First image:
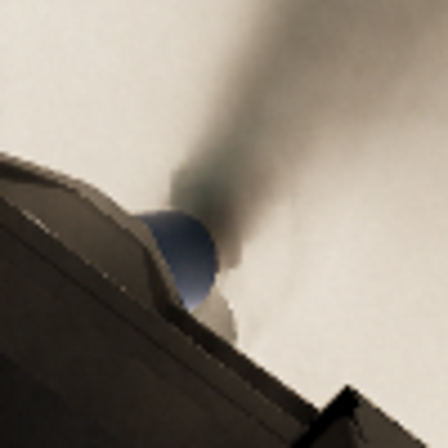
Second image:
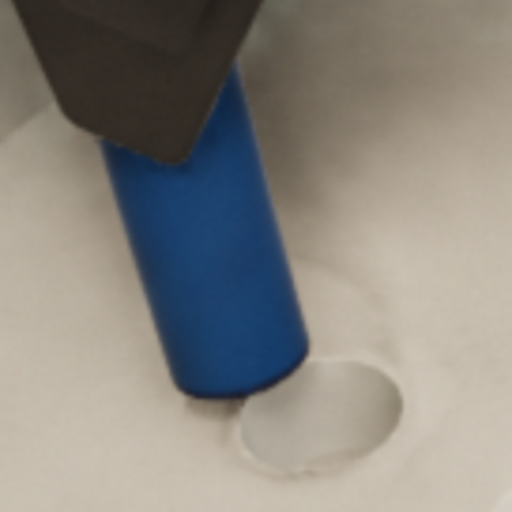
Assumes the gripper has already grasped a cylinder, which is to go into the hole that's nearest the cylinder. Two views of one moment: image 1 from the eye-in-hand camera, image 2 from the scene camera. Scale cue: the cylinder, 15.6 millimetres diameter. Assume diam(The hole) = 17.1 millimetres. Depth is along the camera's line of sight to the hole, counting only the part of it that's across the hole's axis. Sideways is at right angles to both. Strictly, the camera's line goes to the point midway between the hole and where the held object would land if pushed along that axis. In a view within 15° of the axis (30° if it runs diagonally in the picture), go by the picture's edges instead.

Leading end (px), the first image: (172, 261)
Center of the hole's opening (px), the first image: (185, 328)
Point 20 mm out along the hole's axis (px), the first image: (125, 361)
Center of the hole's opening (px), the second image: (320, 412)
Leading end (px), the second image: (241, 362)
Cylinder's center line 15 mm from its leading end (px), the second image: (205, 239)
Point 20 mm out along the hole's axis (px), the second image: (284, 257)
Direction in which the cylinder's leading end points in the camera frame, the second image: [0.13, 0.87, 0.48]
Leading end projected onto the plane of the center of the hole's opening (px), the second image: (246, 379)
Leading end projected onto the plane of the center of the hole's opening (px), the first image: (179, 258)
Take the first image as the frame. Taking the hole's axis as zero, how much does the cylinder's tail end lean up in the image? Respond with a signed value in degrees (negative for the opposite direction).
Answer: +5
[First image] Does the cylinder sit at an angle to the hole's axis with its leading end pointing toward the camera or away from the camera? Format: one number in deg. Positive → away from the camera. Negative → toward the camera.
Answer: +7
